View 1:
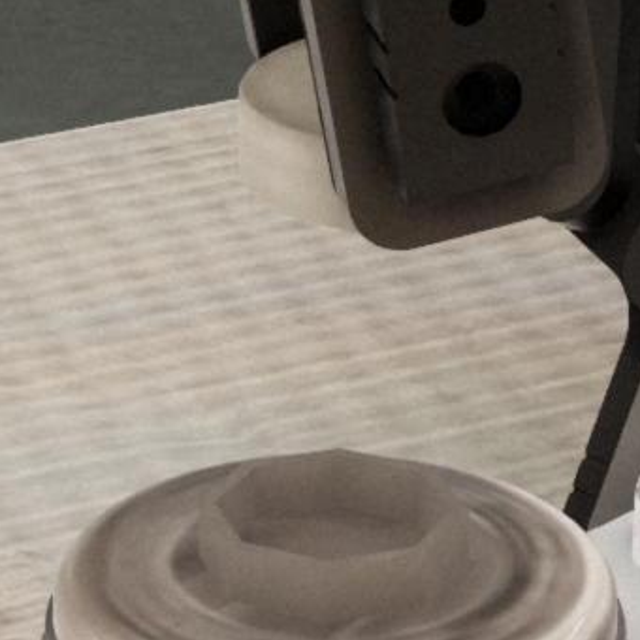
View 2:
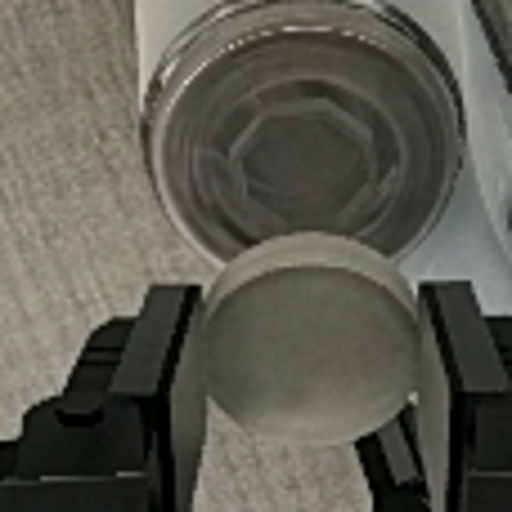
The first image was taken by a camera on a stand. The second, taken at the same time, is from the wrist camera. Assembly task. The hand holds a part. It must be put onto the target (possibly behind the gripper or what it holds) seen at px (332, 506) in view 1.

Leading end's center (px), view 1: (410, 167)
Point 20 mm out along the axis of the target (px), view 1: (333, 309)
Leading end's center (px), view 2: (310, 328)
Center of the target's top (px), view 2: (305, 179)
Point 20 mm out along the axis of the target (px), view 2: (307, 239)
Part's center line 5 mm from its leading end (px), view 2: (310, 347)
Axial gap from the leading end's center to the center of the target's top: 33 mm
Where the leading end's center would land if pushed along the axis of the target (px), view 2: (306, 217)
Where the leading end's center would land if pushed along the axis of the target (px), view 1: (405, 498)
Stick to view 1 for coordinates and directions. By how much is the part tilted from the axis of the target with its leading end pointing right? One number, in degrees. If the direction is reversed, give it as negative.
0
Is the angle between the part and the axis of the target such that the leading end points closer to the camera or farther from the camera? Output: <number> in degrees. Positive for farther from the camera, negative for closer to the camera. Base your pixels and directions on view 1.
1
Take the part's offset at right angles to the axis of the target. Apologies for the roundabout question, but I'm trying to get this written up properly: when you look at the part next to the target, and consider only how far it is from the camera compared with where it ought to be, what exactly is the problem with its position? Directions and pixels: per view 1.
It's too far from the camera
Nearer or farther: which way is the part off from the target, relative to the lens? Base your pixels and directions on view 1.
Farther
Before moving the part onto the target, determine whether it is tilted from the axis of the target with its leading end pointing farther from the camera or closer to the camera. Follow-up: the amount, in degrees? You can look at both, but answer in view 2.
0°
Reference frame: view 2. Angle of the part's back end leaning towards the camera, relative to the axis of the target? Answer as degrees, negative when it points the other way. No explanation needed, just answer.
0
